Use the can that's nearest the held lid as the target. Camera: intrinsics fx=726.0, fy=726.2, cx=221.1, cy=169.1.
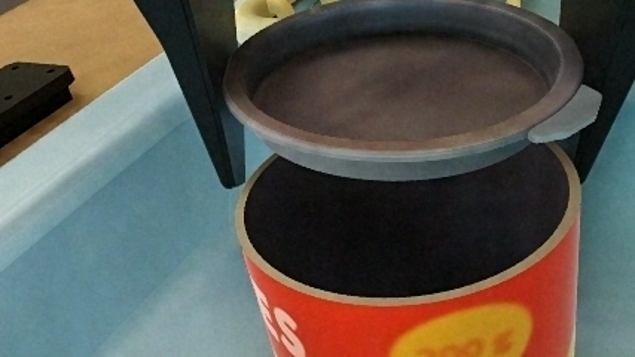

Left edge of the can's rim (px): (244, 207)
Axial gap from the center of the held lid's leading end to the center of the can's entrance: 11.3 mm
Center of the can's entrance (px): (396, 190)
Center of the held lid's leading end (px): (393, 96)
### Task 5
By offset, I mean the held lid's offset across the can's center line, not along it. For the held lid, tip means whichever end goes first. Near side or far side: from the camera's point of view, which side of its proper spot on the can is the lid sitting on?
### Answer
Far side
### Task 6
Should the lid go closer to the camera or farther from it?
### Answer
Closer
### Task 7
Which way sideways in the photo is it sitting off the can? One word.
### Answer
right
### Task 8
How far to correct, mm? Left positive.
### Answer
1.6 mm
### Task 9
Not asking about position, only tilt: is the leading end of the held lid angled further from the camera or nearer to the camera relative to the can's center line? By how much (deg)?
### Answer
2 deg further
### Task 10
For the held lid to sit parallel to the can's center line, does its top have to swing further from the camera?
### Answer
Yes
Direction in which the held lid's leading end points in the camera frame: [0.15, 0.82, 0.55]
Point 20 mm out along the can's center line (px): (384, 95)
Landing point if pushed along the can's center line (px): (399, 145)
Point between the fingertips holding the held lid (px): (398, 185)
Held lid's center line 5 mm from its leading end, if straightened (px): (390, 73)
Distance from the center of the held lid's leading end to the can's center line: 16.1 mm
